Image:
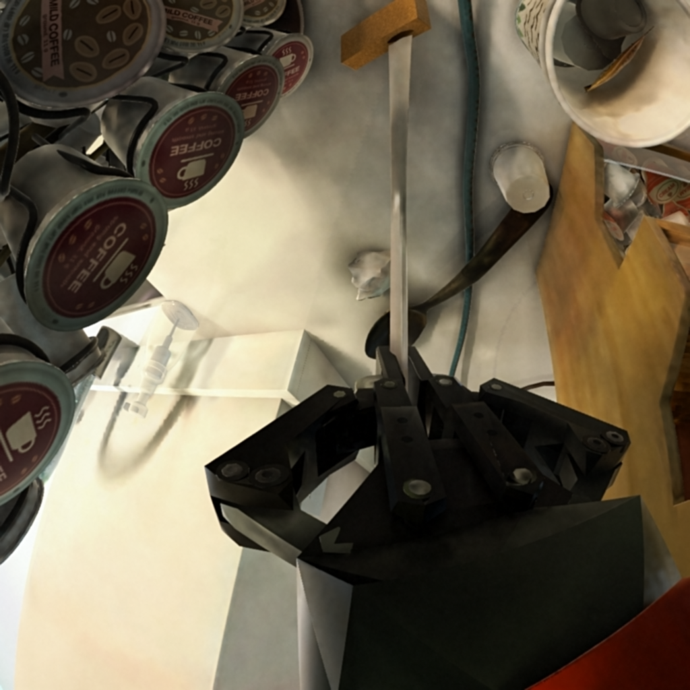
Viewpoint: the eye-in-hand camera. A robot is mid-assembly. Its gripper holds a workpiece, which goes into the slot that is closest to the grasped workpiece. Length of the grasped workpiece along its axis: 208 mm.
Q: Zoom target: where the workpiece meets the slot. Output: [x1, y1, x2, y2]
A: [350, 10, 460, 120]
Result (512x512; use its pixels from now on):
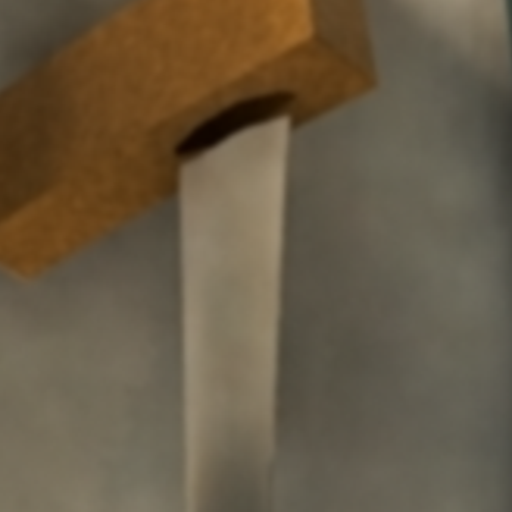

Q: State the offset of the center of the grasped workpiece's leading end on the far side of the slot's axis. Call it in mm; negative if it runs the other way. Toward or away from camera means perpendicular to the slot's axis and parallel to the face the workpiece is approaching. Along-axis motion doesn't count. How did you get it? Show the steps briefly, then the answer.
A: Leading end at (231, 139), slot at (230, 122)
Gap along the axis ≈ 1.4 mm
Pushed straight in, it lands at (230, 131)
Its miss has a component of 9.0 px to the far side
Scale that way ≈ 5.45 px/mm
Offset = 9.0 / 5.45 = 1.7 mm
Final answer: 1.7

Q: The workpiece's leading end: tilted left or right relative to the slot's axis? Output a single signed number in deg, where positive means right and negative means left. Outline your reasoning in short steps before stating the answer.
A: Leading end at (231, 139)
50 mm back along its center line: (253, 469)
If it were straight, that would be at (259, 469)
The difference has a component of 5.3 px left
At about 9.67 px/mm, that's 5.3 / 9.67 = 0.5 mm
Its rear end leans asin(0.5 / 50) = 1° that way, so its leading end points right
Final answer: 1

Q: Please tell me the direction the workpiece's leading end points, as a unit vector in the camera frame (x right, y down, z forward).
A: [0.01, -1.00, -0.09]
